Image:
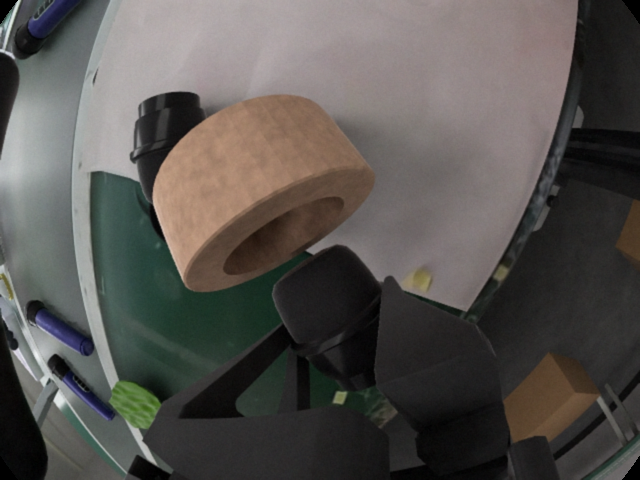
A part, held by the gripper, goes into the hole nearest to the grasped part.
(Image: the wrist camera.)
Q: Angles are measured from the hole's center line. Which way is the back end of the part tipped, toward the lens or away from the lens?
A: Away from the lens
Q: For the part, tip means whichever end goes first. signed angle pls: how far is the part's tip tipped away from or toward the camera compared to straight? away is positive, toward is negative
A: -8.5°
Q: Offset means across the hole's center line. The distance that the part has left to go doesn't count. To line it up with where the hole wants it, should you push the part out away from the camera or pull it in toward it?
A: Pull in
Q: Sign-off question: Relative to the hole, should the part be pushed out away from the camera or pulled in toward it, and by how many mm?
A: In toward the camera, 21 mm
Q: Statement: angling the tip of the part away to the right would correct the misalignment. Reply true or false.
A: true
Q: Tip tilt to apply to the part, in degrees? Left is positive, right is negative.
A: -1.9°
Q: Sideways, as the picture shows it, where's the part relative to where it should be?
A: Too far right
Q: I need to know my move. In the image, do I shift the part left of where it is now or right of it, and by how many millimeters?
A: Left of it, 1 mm
